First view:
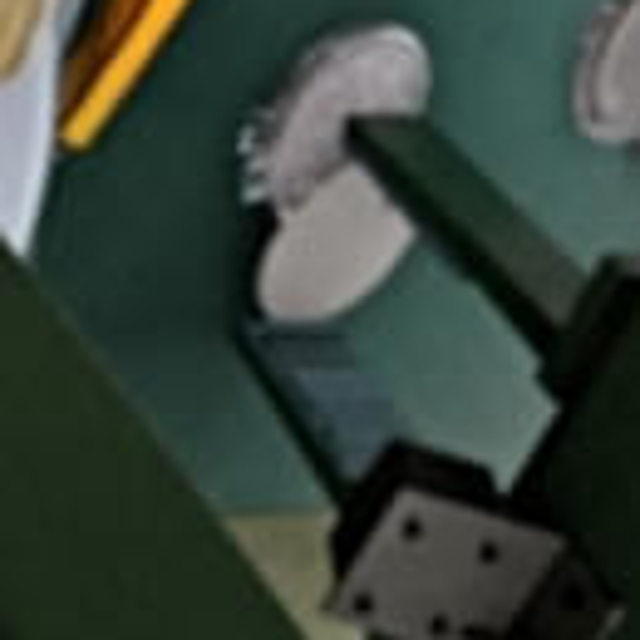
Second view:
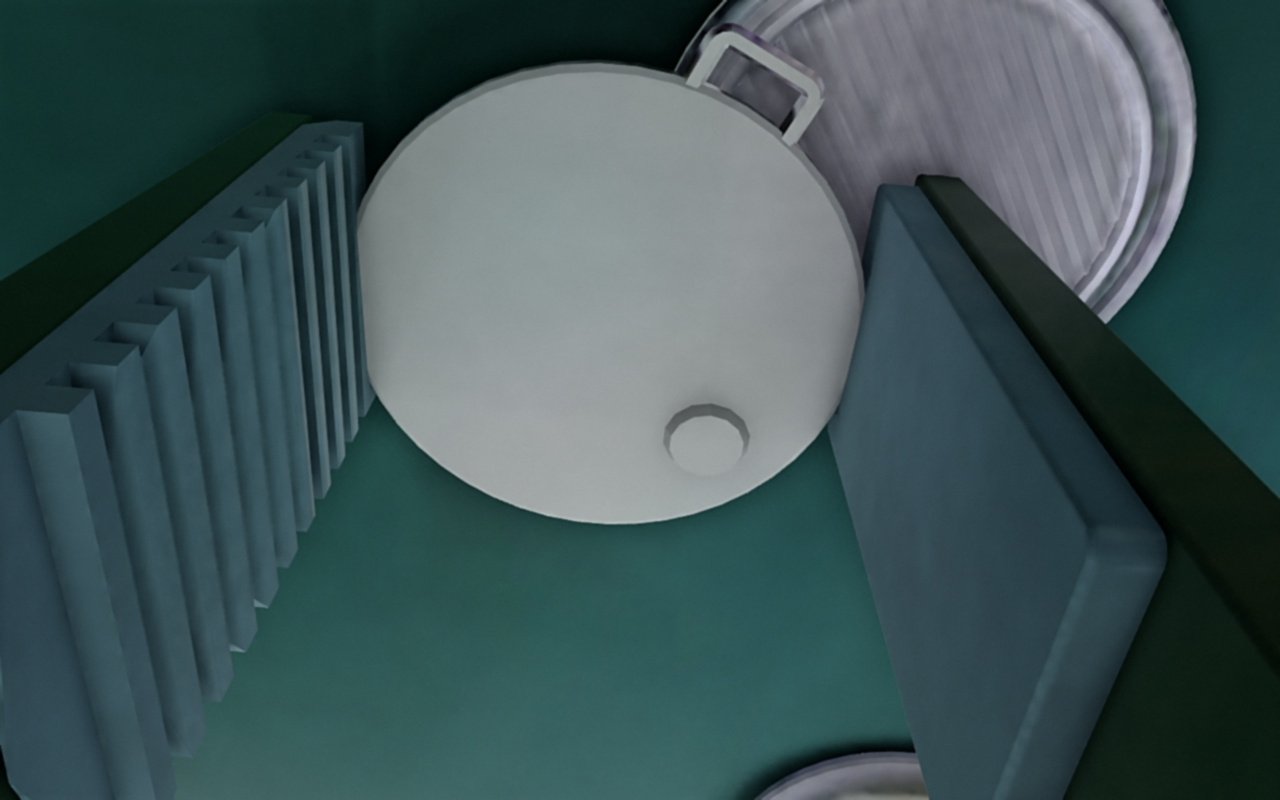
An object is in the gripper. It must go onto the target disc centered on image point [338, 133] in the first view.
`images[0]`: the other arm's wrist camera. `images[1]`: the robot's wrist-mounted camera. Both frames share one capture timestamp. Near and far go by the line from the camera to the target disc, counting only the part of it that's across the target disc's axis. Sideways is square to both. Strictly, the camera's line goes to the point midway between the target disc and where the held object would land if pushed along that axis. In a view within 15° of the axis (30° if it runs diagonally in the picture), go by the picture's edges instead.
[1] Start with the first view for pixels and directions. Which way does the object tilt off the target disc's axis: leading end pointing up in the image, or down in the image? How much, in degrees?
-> up, 1 deg

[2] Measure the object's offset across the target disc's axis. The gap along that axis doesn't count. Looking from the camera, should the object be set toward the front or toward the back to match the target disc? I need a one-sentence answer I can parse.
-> It should be set toward the front.
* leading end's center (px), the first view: [335, 231]
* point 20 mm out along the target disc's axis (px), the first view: [394, 194]
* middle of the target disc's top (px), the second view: [906, 172]
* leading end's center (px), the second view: [617, 297]
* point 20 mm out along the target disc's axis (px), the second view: [967, 294]
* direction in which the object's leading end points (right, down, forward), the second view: [0.05, -0.55, 0.83]
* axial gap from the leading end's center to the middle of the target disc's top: 2 mm
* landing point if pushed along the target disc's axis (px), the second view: [619, 285]
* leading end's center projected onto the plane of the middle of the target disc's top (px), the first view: [330, 225]
